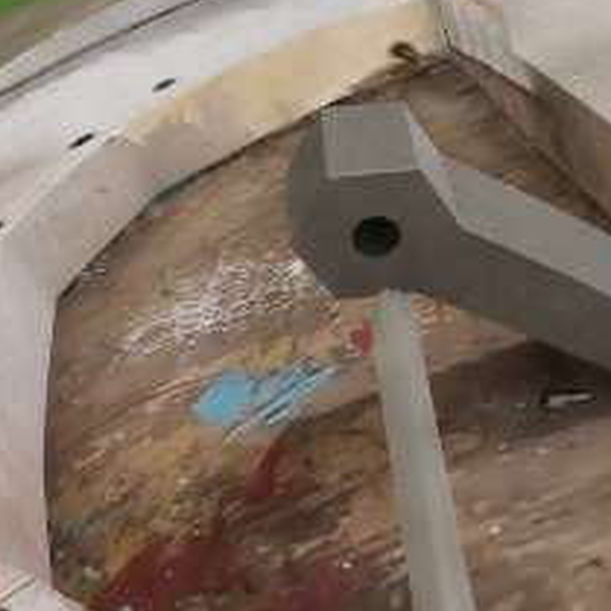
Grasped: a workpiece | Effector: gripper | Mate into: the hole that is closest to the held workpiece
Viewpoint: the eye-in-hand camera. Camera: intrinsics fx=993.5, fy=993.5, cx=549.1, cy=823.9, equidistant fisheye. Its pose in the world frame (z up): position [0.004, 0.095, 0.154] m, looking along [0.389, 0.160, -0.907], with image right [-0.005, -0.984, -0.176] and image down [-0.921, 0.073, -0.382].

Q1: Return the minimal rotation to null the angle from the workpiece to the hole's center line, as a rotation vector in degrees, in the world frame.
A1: [0, 1, 0]
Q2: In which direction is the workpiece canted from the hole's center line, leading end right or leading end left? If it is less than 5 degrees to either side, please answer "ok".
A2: ok
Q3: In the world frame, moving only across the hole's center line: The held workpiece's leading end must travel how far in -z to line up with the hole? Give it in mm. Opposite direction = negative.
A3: 2.5
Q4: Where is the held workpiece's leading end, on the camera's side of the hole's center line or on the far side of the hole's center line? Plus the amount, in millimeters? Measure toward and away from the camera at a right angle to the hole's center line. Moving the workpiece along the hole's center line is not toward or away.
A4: 2.6 mm to the camera's side
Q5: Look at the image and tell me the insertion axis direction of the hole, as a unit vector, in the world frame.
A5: [0.98, 0.20, 0.00]
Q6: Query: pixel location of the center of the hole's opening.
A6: [376, 237]
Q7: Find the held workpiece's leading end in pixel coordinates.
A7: [388, 294]
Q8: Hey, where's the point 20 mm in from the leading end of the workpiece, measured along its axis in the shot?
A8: [403, 382]
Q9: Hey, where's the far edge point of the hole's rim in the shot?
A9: [379, 256]
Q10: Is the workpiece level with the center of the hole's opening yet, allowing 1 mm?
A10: no
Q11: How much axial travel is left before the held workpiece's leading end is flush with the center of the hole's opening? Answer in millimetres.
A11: 20.8 mm
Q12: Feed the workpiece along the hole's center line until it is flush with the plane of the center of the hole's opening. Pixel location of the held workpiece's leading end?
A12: [375, 222]
